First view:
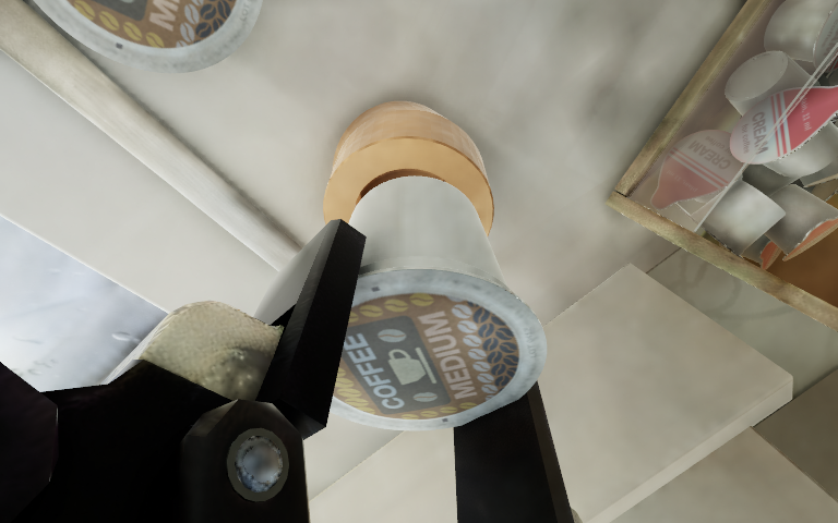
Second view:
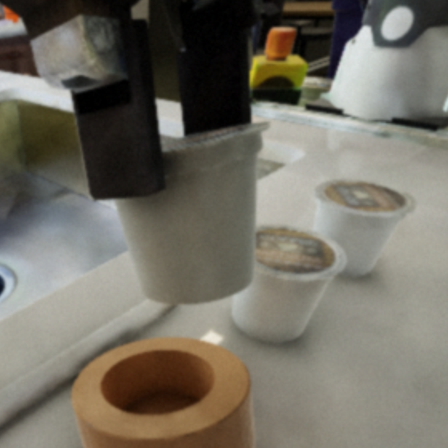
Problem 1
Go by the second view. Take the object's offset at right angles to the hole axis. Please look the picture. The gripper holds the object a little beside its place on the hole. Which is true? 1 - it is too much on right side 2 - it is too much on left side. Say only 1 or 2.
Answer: 1

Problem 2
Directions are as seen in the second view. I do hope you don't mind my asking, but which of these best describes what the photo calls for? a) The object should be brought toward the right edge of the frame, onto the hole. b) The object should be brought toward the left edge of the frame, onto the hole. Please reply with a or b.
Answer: b
